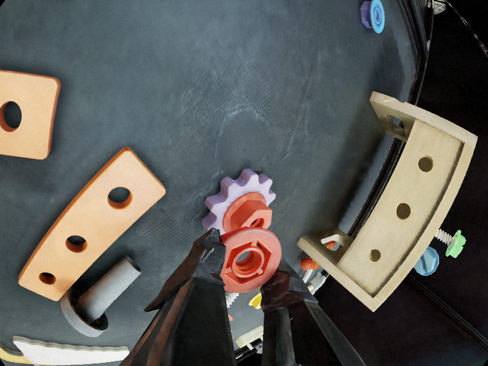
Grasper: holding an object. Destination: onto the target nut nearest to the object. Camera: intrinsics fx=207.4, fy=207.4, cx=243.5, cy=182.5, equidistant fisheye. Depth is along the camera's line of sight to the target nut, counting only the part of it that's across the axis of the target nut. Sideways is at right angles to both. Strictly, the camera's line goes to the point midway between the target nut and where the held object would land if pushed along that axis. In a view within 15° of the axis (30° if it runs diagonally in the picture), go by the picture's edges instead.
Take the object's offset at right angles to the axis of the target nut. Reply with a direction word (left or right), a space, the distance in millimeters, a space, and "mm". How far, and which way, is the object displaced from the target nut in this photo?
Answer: left 16.7 mm
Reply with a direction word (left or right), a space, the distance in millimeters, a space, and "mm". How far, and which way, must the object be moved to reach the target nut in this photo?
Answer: right 16.7 mm
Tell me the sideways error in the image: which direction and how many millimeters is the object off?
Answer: Left, 16.7 mm
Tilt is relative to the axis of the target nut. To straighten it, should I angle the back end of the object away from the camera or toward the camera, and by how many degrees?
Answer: Away from the camera, 24 degrees
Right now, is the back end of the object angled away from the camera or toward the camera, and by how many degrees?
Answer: Toward the camera, 24 degrees
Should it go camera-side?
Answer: No.
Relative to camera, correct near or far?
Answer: Far
